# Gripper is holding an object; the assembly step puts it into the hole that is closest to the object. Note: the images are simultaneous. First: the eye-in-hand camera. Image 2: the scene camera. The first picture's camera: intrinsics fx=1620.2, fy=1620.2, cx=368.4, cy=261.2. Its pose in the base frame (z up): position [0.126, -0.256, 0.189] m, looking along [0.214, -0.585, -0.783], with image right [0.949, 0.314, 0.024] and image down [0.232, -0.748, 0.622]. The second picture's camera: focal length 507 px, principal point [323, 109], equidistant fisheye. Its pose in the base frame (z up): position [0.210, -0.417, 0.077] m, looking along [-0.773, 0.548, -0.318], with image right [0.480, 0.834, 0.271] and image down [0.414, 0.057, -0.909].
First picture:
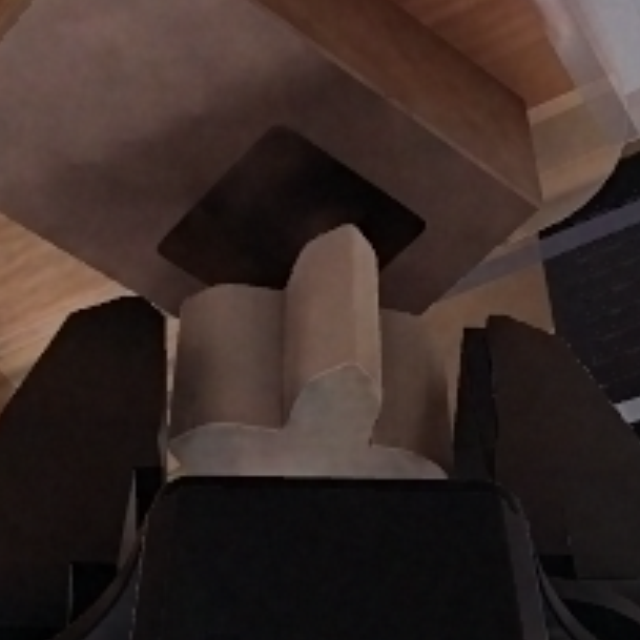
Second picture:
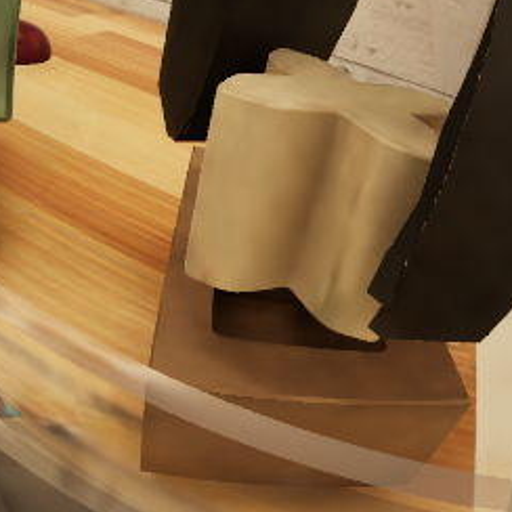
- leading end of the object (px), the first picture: [314, 325]
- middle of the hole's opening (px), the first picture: [290, 237]
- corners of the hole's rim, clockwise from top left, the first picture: [277, 119], [431, 224], [302, 343], [150, 250]
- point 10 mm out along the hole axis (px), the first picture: [289, 287]
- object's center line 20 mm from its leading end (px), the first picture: [313, 440]
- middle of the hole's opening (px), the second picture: [295, 289]
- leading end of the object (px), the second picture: [300, 258]
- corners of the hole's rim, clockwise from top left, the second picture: [217, 231], [358, 253], [389, 353], [210, 334]
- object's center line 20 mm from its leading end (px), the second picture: [341, 128]
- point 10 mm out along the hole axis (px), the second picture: [312, 239]
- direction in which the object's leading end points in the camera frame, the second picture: [-0.26, 0.91, 0.33]
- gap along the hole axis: 11 mm
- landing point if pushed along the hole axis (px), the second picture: [282, 312]
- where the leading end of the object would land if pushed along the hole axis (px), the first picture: [314, 272]
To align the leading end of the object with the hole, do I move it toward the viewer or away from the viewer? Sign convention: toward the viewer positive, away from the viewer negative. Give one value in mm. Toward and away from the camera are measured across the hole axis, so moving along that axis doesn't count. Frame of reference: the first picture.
6
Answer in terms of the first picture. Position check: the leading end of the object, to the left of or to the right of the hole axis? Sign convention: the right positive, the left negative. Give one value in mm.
3
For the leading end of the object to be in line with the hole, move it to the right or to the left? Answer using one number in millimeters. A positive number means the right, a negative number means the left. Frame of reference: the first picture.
-3
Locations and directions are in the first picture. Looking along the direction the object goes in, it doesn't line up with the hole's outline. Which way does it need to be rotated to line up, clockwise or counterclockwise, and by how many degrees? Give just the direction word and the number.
counterclockwise 20
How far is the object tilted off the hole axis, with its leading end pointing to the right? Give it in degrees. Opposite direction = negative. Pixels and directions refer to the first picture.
0
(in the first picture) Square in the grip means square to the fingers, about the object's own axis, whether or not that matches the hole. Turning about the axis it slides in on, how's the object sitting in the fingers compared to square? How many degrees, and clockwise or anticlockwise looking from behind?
33 degrees anticlockwise
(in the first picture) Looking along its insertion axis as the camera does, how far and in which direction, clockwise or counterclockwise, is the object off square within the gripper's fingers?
It's 33° counterclockwise off square in the fingers.
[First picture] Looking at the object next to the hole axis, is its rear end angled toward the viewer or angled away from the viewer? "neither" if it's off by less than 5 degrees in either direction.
neither
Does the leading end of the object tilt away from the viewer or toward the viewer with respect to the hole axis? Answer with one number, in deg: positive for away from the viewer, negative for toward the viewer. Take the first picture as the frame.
-1
